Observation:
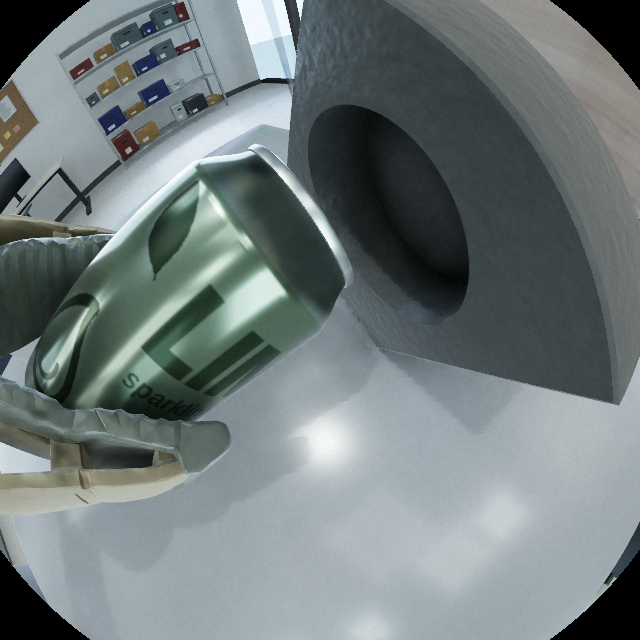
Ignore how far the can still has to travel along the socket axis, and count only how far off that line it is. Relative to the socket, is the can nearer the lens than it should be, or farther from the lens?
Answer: Farther
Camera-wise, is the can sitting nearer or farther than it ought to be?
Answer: farther
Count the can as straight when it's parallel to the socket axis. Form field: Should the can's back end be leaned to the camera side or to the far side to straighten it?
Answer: The back end should be leaned 6.7° to the camera side.
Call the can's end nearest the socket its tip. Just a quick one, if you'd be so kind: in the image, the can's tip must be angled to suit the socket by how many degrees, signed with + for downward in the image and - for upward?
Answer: +6.1°
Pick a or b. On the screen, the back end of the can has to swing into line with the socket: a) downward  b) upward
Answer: b
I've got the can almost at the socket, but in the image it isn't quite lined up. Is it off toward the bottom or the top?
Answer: top
